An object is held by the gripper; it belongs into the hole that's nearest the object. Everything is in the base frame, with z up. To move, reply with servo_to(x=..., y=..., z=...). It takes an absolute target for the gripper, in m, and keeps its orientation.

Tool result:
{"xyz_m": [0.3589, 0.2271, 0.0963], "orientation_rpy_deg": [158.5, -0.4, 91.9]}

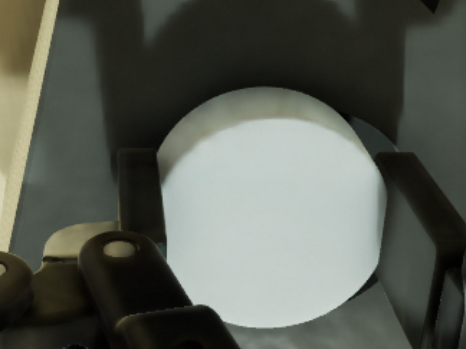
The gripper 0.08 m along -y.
servo_to(x=0.3589, y=0.1471, z=0.0963)
